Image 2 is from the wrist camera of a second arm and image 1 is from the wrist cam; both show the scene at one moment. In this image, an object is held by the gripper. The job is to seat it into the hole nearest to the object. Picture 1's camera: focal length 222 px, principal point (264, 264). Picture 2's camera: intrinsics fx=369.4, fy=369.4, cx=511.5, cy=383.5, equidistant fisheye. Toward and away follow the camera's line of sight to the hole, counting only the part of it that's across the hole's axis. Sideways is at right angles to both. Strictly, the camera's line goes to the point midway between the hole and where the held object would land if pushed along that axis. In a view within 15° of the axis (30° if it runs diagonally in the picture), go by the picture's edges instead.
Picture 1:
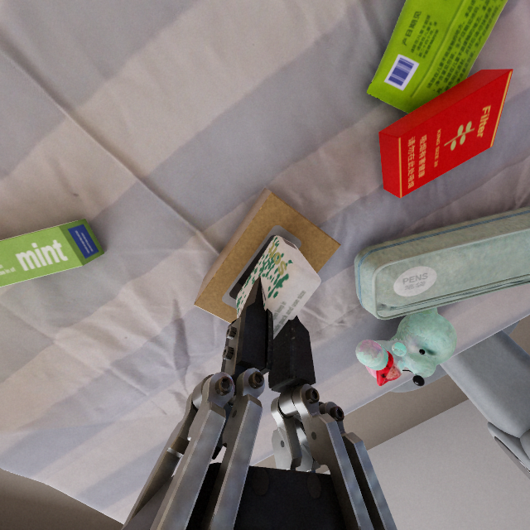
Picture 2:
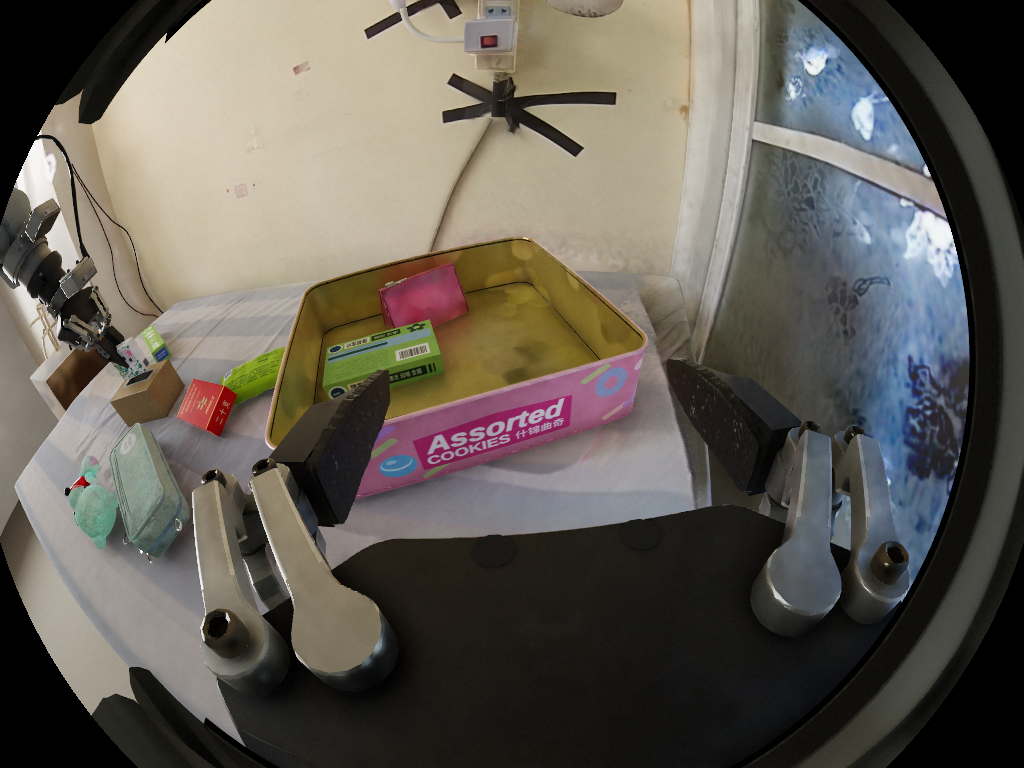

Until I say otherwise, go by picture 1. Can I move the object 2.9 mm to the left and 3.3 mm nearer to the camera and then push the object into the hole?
No. That move goes the wrong way. Tilt the object's tail end 3 degrees to the left and 5 degrees nearer to the camera, pivoting on its leading end. Twist it 5 degrees clockwise, as seen from its tail end. Move the object 2.9 mm to the left and 3.3 mm further from the camera. Then guide it straight in.
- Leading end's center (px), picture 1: (264, 272)
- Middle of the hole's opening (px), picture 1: (260, 272)
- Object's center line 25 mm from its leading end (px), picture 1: (270, 291)
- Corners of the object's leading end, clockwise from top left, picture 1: (275, 233), (295, 244), (255, 305), (235, 297)
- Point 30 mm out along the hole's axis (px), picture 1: (263, 291)
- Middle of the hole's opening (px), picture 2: (139, 377)
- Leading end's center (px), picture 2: (138, 372)
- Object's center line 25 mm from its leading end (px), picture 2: (128, 359)
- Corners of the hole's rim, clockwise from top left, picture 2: (131, 377), (153, 369), (147, 378), (125, 386)
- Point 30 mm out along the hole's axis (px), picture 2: (128, 361)
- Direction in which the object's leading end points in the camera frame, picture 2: [0.06, 0.68, 0.73]
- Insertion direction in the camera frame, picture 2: [0.06, 0.75, 0.66]
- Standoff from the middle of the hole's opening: 8.1 mm
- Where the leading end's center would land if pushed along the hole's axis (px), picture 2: (140, 377)
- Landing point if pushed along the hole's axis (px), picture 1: (263, 267)
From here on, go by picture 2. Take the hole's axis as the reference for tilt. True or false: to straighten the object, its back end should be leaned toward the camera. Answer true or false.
false
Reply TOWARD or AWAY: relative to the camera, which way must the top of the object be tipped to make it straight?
AWAY
